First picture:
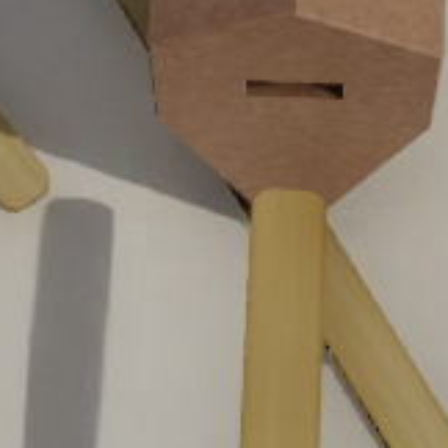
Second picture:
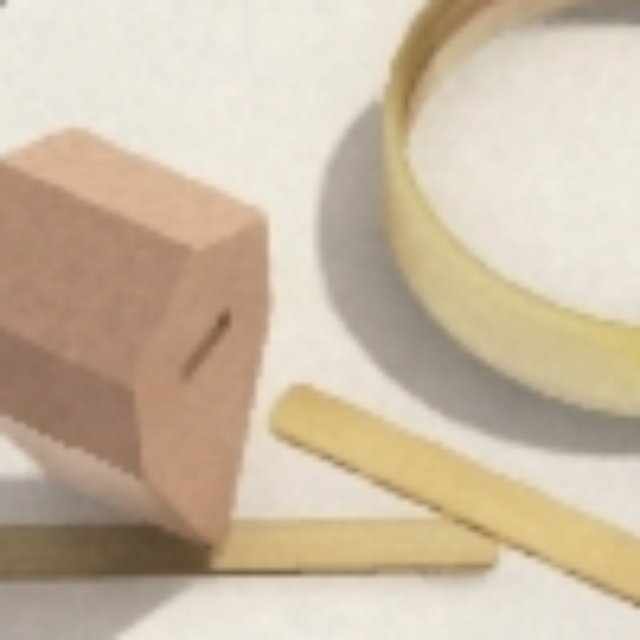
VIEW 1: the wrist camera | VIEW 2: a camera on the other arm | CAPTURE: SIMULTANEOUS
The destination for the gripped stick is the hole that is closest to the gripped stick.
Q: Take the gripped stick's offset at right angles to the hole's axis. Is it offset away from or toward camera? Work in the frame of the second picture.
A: Away
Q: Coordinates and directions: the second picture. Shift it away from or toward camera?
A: Toward
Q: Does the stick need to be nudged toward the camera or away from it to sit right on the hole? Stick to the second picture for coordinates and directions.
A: Toward it
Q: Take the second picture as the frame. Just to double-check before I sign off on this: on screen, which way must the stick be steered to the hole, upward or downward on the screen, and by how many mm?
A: Upward, 2.9 mm
